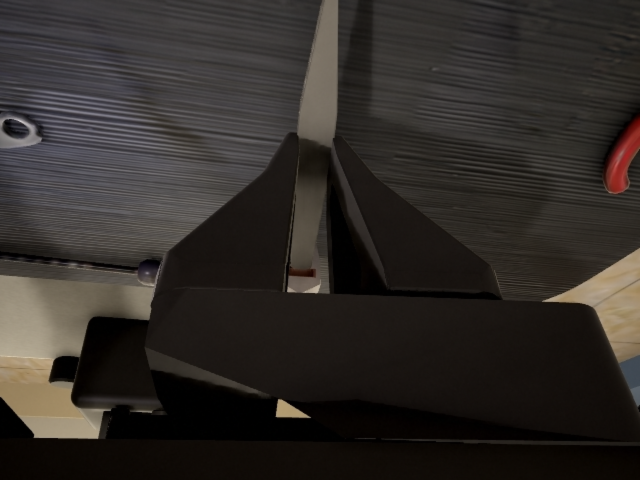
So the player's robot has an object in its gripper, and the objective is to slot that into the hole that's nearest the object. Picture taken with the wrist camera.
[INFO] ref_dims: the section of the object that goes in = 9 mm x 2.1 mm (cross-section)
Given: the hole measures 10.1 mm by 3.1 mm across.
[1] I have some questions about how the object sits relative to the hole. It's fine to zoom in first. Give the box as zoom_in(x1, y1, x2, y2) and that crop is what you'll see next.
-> zoom_in(260, 210, 360, 310)
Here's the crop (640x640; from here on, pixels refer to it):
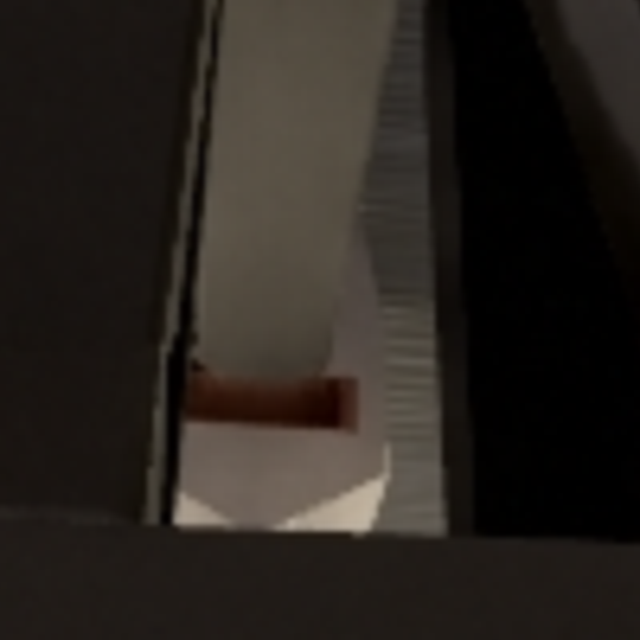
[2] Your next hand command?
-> Tilt the object's rear end 5° right and 8° towards the camera, pivoting on its leading end. Shift the object 1.7 mm towards the camera. Then guide it straight in.
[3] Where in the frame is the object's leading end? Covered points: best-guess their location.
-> (260,367)
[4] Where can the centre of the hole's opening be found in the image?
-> (257,398)
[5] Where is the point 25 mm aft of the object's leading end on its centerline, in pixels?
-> (290,88)
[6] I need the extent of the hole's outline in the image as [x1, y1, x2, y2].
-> [171, 368, 342, 427]
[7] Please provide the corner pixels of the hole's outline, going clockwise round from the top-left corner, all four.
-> (172,368), (342,380), (342,427), (171,417)
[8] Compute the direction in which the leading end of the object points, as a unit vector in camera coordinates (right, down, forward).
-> [-0.09, 0.63, 0.77]
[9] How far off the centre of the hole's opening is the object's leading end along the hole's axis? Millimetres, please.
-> 0.6 mm
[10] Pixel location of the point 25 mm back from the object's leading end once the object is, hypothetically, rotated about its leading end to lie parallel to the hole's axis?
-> (318,153)
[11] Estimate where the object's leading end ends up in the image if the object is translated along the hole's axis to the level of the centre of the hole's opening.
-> (258,372)
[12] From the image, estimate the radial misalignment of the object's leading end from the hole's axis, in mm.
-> 1.7 mm
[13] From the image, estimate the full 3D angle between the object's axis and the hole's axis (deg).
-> 10°
